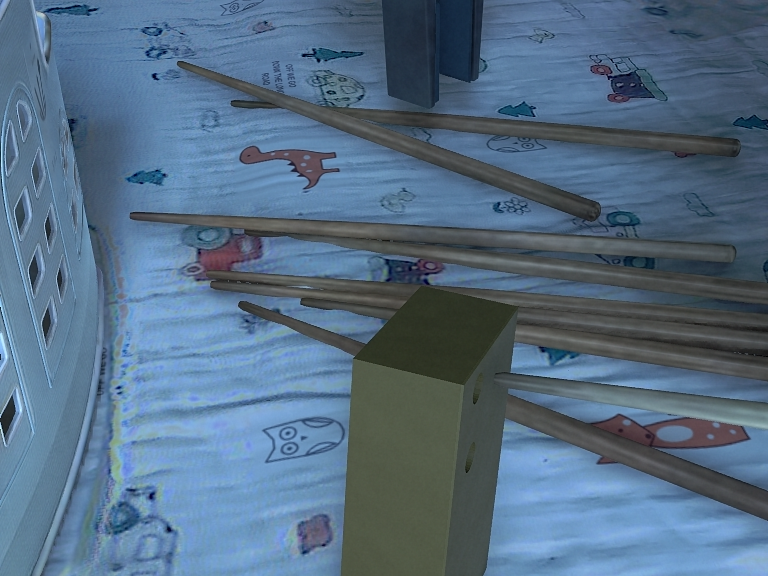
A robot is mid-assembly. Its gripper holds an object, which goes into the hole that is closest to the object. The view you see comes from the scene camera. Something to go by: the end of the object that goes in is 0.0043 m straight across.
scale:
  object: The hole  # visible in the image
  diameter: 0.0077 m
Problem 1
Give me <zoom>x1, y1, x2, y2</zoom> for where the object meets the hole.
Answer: <zoom>450, 290, 620, 460</zoom>
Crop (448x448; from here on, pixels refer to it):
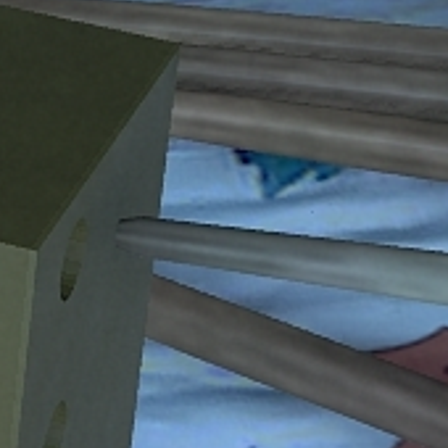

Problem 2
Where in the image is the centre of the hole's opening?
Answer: (73, 259)

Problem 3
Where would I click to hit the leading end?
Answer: (119, 233)

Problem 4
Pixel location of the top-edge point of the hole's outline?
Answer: (83, 217)

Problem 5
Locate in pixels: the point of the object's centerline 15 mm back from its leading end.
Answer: (284, 256)

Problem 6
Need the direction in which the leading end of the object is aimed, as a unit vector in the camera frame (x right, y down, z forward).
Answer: [-0.92, -0.10, 0.39]

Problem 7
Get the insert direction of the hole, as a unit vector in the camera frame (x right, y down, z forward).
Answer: [-0.93, -0.20, 0.31]

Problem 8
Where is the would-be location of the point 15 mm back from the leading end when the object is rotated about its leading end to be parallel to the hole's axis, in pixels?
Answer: (284, 272)

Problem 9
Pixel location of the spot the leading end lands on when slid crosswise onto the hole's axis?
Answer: (108, 267)

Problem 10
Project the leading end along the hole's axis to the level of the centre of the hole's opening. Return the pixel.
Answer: (84, 225)

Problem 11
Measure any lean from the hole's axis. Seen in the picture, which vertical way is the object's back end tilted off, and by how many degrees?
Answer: Up, 5.2°

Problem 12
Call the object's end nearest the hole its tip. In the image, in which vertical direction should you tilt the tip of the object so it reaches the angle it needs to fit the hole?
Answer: Up

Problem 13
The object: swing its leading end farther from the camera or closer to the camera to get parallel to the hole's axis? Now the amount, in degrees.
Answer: 5.3 degrees closer

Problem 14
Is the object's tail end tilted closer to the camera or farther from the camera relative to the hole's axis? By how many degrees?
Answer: 5.3 degrees closer
